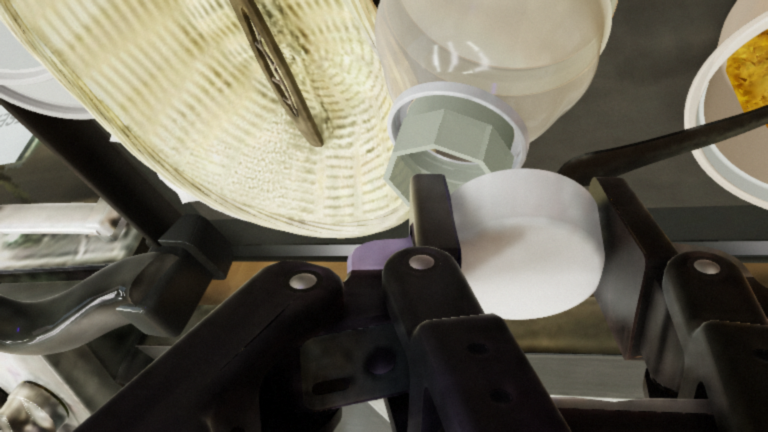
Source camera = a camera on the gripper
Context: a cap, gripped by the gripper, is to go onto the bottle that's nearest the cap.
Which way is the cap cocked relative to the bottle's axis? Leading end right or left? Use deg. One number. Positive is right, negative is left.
-11
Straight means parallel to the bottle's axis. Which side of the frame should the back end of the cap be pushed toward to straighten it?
Left
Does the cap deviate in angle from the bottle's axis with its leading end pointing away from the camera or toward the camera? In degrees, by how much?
8 degrees away
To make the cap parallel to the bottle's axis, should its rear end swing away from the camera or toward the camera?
Away
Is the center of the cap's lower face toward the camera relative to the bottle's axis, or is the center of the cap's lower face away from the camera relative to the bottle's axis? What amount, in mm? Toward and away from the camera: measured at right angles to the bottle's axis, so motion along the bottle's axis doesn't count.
6 mm toward
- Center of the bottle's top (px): x=443, y=186
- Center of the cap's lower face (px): x=517, y=223
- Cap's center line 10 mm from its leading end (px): x=519, y=260
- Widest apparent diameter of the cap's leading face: 163 px
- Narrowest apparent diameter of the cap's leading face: 103 px
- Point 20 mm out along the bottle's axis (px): x=422, y=260
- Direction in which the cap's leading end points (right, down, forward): [0.06, -0.76, 0.65]
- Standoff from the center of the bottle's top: 9 mm
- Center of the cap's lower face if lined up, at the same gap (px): x=434, y=218
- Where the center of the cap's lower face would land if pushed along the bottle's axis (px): x=523, y=189
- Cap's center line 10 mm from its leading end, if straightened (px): x=508, y=263
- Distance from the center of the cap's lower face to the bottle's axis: 18 mm
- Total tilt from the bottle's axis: 14 degrees
